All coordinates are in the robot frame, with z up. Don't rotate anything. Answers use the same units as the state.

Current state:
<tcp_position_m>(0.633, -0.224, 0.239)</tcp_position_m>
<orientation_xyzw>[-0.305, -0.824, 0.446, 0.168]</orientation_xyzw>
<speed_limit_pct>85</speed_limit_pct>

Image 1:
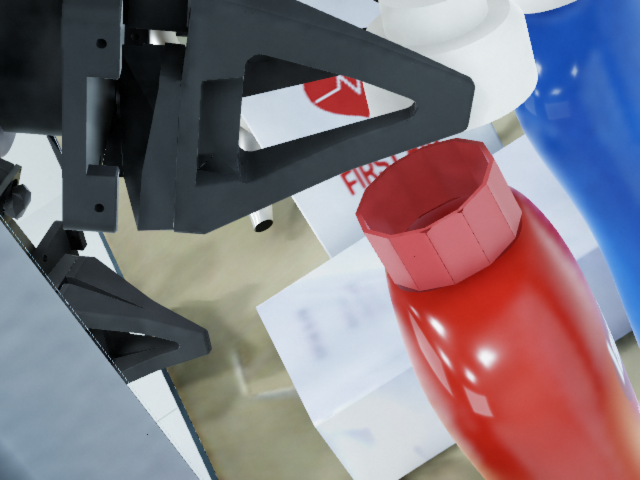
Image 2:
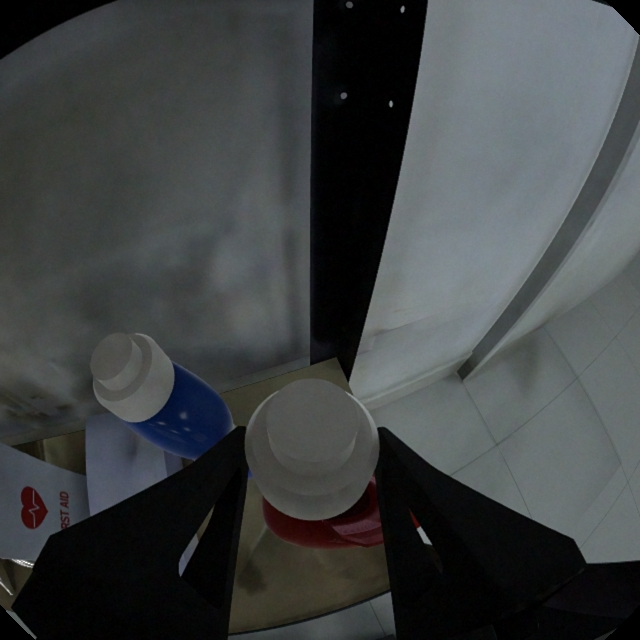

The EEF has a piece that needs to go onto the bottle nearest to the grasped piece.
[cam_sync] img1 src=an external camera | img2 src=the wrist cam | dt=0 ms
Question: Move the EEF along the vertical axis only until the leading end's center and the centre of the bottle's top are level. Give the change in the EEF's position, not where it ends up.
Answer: (0.000, 0.000, -0.010)
